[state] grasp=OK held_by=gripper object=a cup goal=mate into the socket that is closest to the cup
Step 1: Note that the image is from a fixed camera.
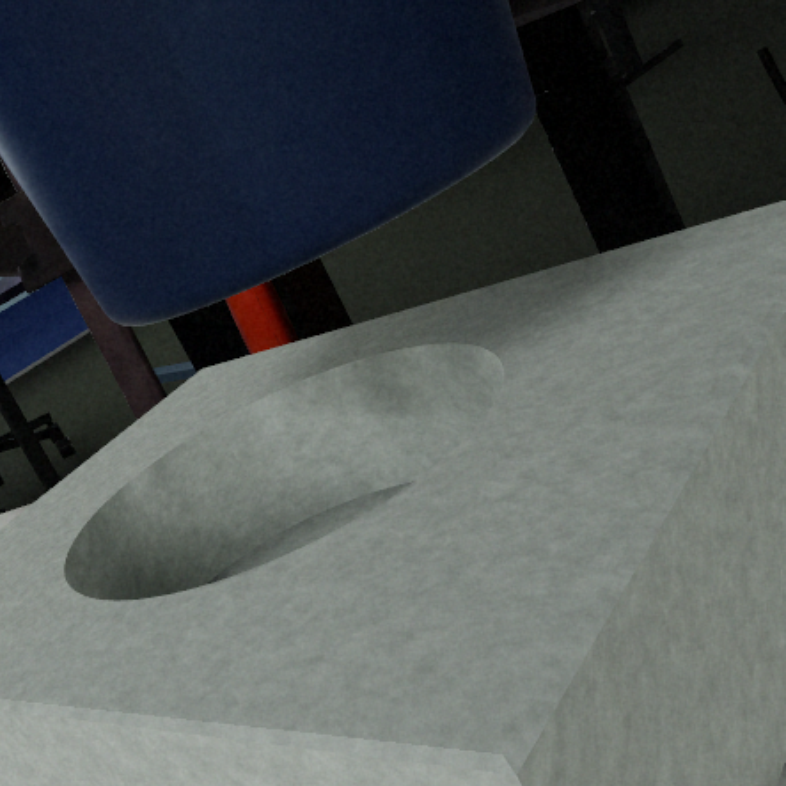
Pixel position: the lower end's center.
(314, 227)
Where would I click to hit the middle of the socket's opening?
(269, 460)
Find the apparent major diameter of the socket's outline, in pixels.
486 px
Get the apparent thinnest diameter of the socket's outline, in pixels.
151 px
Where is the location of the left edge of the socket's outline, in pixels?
(65, 559)
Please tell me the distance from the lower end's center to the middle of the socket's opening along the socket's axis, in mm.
24.1 mm
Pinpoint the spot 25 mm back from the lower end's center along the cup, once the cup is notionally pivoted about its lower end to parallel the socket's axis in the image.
(224, 43)
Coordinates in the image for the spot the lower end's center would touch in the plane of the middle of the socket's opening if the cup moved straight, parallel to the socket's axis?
(395, 391)
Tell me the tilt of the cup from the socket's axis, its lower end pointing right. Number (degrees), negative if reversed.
-1
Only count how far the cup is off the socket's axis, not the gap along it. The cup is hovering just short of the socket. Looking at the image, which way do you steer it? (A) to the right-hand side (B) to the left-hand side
B
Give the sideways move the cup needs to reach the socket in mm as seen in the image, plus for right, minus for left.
-18.5 mm
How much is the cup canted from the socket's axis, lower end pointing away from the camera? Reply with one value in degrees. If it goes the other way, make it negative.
-1
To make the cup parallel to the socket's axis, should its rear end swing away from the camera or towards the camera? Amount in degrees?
Towards, 1°
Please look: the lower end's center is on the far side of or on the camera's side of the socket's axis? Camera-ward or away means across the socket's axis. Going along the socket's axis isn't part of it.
Far side
